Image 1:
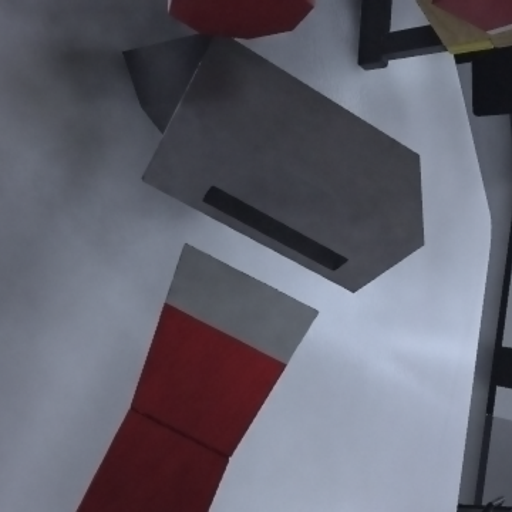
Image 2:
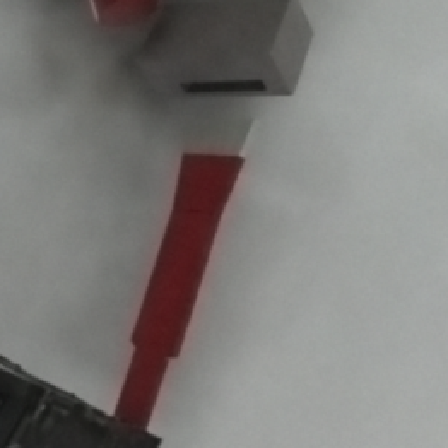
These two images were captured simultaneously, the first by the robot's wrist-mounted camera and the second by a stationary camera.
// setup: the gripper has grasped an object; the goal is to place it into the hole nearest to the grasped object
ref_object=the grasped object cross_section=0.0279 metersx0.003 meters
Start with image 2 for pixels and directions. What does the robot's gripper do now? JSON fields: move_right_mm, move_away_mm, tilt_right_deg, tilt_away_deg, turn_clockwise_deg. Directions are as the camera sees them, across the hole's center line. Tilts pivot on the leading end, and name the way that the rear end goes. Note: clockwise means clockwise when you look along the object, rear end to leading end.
{"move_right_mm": -4.4, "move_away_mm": -5.5, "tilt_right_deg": -6, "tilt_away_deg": -16, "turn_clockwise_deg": 10}
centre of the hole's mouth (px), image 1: (276, 230)
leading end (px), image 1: (250, 278)
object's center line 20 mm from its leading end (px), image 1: (205, 376)
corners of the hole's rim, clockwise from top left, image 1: (212, 184), (349, 259), (333, 271), (201, 200)
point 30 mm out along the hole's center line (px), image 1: (245, 375)
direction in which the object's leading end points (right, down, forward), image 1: [0.42, -0.81, 0.41]
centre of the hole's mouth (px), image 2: (221, 86)
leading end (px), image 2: (223, 119)
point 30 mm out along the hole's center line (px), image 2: (187, 166)
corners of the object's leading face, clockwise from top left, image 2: (188, 117), (255, 117), (261, 121), (194, 121)
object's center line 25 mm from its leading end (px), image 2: (200, 196)
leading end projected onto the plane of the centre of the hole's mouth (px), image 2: (230, 101)
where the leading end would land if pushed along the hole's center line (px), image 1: (257, 249)

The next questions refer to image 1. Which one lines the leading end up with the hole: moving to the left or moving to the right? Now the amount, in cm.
right, 0.27 cm

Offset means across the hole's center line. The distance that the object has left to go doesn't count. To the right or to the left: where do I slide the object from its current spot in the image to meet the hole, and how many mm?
To the right, 2.7 mm
